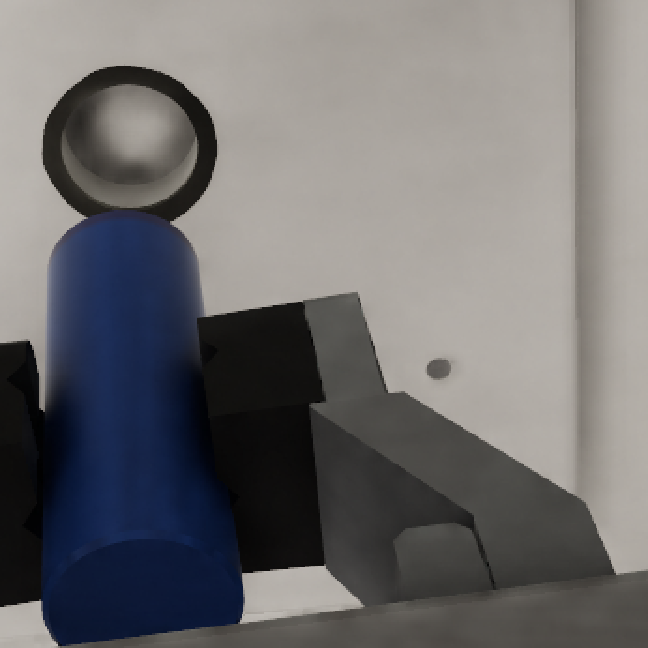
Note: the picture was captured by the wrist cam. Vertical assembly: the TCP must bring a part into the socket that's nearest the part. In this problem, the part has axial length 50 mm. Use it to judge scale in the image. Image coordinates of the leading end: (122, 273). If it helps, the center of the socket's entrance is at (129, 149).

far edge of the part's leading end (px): (119, 335)
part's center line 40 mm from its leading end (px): (138, 528)
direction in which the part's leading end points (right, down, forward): [-0.04, -0.56, 0.83]
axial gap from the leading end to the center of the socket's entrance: 33.1 mm
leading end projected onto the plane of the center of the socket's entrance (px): (129, 147)
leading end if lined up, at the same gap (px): (122, 274)
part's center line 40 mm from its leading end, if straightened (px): (110, 500)
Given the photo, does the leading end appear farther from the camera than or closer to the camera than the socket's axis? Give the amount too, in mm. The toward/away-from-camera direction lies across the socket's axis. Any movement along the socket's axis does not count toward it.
closer, 0.2 mm
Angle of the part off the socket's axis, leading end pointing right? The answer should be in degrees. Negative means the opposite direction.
-4
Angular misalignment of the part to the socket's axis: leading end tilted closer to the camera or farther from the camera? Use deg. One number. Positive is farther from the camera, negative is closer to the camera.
-4
